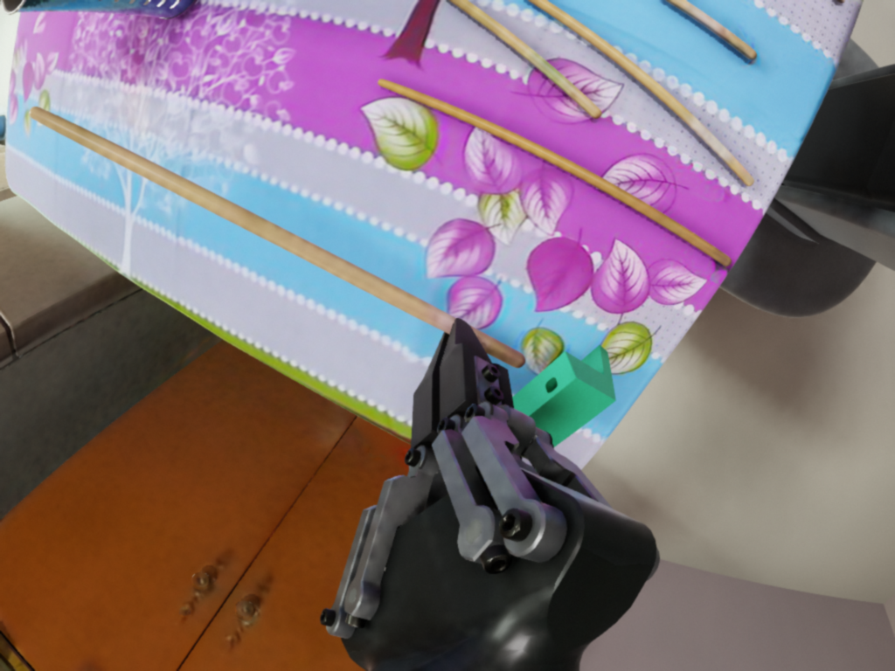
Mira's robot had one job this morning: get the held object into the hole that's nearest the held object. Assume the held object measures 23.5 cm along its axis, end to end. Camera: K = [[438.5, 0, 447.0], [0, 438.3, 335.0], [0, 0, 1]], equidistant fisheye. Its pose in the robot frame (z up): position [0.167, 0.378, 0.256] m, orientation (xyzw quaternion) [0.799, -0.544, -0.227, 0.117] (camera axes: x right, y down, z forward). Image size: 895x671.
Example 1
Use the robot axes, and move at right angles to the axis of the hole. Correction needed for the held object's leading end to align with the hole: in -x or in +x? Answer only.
-x

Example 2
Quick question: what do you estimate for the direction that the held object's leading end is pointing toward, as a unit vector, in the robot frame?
[-0.30, -0.87, -0.39]

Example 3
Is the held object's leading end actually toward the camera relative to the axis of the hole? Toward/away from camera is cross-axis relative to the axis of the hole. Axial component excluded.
Yes

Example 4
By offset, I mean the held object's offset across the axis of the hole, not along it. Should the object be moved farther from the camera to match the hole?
Yes

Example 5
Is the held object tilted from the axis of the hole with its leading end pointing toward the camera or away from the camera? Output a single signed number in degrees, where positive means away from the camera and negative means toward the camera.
-1

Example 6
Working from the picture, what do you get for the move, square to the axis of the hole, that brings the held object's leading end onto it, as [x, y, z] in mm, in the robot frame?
[-6.2, 5.2, -6.1]
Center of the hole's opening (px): (551, 385)
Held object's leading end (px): (522, 362)
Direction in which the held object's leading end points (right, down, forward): [0.80, 0.41, 0.44]
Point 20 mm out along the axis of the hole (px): (524, 370)
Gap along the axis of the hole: 30.8 mm
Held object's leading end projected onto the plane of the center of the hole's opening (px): (565, 385)
